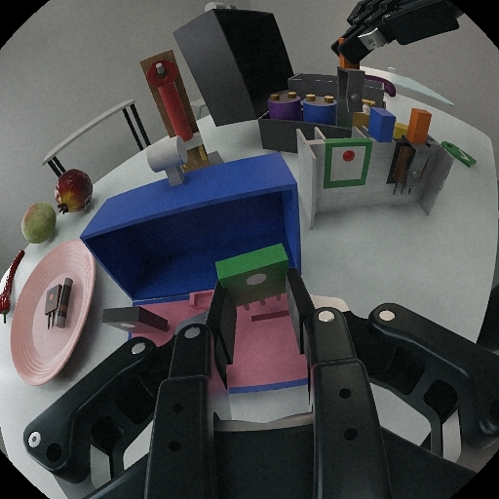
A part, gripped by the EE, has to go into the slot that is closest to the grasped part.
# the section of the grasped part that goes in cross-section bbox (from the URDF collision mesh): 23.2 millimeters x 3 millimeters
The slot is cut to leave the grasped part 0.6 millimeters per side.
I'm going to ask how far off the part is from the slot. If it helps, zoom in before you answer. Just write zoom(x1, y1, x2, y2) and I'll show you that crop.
zoom(220, 240, 320, 340)
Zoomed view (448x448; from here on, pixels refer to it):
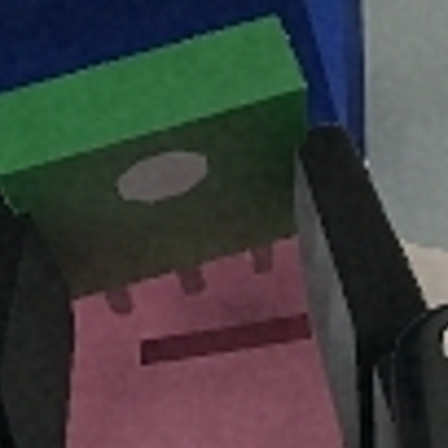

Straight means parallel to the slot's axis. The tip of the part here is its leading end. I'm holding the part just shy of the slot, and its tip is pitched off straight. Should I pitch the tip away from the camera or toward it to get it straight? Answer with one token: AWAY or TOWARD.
TOWARD

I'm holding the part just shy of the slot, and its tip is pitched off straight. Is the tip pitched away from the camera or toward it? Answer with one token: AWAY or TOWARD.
AWAY

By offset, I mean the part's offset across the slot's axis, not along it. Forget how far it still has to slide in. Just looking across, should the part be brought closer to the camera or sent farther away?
closer

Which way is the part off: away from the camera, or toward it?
away

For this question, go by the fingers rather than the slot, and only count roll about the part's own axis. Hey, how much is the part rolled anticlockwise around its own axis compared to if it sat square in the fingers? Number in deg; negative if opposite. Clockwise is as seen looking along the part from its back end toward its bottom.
9

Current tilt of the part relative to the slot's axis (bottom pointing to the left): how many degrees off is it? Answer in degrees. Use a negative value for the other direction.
1

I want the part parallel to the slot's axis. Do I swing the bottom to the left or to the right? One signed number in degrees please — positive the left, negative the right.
-1

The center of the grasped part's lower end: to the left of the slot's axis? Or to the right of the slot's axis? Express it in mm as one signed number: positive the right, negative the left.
-2.1

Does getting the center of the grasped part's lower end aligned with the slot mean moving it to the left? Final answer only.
no

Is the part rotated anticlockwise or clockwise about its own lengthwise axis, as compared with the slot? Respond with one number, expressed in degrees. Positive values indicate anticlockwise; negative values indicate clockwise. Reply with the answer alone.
8

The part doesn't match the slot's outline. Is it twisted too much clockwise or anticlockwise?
anticlockwise

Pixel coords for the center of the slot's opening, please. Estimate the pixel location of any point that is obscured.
[225, 340]

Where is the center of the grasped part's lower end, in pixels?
[194, 292]

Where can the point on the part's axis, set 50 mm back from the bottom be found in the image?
[144, 114]

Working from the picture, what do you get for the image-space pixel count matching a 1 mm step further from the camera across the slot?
6.4

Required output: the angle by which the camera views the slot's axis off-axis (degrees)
19°

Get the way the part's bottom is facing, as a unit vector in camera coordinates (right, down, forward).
[0.15, 0.56, 0.81]

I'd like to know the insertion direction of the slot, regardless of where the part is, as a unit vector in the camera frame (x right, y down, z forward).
[0.17, 0.58, 0.79]

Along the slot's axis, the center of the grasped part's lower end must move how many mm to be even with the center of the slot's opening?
6.8 mm

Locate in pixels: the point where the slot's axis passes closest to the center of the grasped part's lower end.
[220, 324]

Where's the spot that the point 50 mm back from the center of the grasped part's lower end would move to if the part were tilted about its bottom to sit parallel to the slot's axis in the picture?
[133, 103]

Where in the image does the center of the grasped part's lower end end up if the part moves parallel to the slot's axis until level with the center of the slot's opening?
[200, 308]

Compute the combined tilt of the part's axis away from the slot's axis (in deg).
2°
